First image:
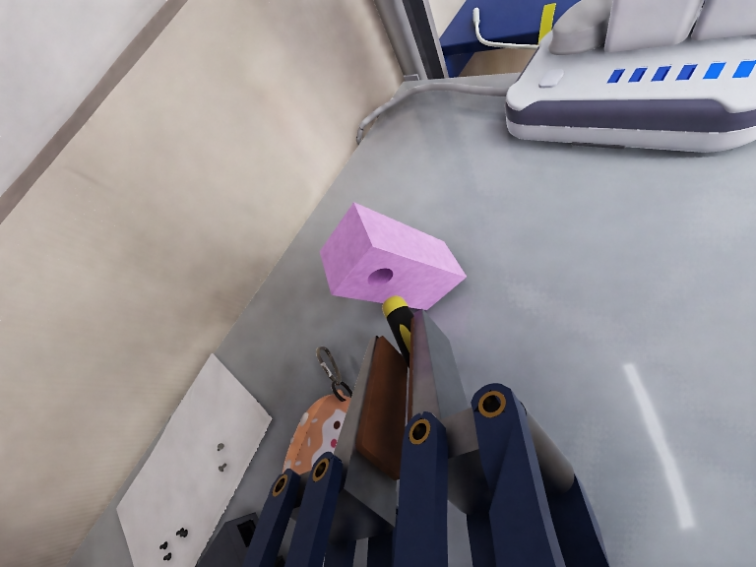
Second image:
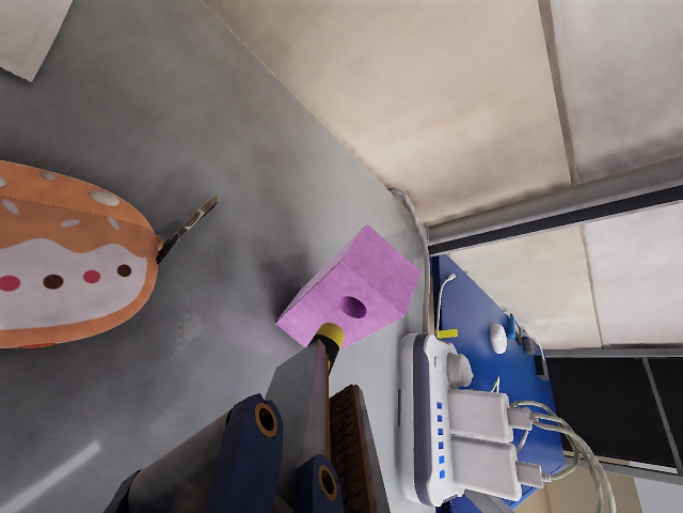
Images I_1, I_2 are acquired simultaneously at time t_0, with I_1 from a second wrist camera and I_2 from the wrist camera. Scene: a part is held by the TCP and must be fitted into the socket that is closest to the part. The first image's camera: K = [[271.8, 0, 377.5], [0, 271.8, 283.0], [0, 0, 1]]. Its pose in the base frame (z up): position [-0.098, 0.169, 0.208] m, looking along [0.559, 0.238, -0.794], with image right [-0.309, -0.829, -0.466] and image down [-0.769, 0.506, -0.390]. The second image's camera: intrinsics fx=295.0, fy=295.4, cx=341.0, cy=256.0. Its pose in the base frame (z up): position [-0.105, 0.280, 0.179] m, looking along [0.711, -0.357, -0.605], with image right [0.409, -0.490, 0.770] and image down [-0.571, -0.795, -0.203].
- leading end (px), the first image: (390, 300)
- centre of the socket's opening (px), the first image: (380, 277)
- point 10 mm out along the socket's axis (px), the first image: (386, 291)
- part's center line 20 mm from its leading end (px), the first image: (407, 330)
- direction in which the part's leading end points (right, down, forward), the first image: [-0.42, -0.74, 0.52]
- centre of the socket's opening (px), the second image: (352, 307)
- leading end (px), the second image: (334, 327)
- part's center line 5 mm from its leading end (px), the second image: (330, 335)
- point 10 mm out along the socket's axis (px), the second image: (344, 321)
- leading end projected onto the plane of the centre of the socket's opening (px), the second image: (346, 307)
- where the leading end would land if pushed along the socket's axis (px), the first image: (382, 280)
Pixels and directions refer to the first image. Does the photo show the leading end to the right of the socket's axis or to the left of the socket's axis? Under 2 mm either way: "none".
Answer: none
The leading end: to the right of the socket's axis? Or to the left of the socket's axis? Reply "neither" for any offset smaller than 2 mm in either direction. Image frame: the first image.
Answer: neither
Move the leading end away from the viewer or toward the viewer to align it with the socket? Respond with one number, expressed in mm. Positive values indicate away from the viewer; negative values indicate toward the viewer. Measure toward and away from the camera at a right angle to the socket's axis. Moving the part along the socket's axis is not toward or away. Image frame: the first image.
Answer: -3.6
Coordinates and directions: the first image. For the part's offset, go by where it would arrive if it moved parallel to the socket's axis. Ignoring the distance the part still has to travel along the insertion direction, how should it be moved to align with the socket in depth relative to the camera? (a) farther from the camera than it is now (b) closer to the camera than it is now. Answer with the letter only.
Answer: b
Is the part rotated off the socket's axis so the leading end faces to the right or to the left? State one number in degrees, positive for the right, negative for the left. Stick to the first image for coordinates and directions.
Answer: -6
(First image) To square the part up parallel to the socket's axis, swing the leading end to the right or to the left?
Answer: right
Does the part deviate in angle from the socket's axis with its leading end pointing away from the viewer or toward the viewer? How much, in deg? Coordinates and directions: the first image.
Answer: toward, 2 degrees
